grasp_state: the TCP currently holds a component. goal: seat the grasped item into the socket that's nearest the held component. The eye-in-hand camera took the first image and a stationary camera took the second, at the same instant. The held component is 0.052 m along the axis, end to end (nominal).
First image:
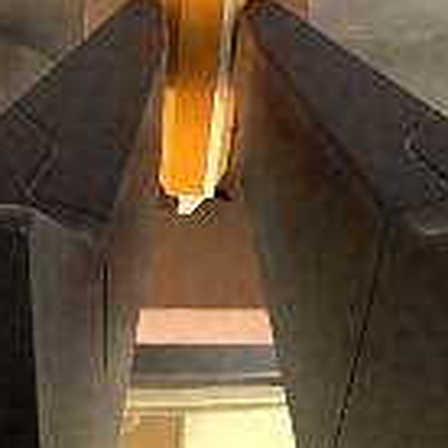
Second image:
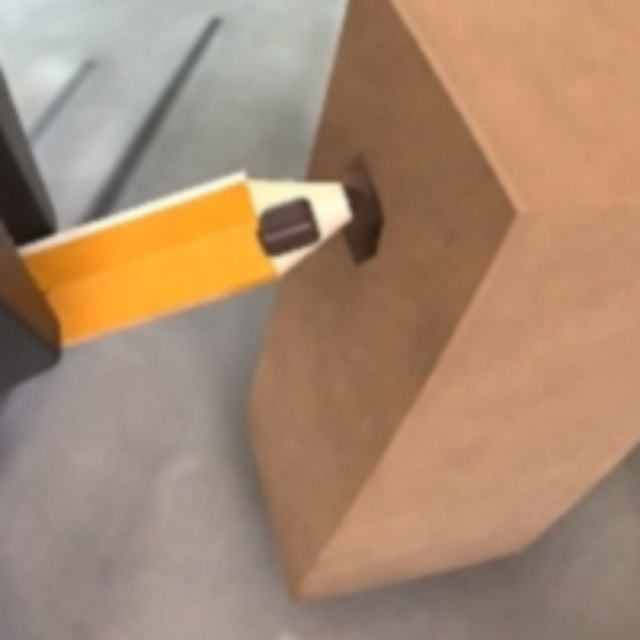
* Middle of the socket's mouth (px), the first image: x=217, y=167
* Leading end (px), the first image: x=183, y=215
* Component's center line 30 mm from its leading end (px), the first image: x=197, y=61
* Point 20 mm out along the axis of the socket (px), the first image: x=229, y=121
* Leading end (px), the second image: x=372, y=191
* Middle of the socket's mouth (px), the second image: x=359, y=210
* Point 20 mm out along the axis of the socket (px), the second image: x=156, y=224
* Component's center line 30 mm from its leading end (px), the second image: x=55, y=297
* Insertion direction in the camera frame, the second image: [0.98, -0.06, 0.21]
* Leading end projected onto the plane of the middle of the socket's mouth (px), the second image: x=395, y=190
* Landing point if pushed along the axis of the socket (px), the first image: x=182, y=218

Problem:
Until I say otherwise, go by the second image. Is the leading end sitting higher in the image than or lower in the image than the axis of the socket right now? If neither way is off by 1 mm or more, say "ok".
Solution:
Higher

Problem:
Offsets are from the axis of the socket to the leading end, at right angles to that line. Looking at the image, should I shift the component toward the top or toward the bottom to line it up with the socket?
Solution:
Shift it toward the bottom of the image.

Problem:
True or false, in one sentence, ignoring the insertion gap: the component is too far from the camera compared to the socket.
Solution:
False, it is not too far from the camera.

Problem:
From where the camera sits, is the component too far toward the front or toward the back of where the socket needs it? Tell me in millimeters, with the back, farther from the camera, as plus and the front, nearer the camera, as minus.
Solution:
-9.0 mm

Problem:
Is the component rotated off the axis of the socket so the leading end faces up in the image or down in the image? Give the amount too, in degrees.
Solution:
Up, 15°

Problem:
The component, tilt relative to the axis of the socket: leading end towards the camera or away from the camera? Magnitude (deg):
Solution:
Towards, 18°

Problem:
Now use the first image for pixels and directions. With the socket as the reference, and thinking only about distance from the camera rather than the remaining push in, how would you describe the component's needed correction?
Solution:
Further from the camera
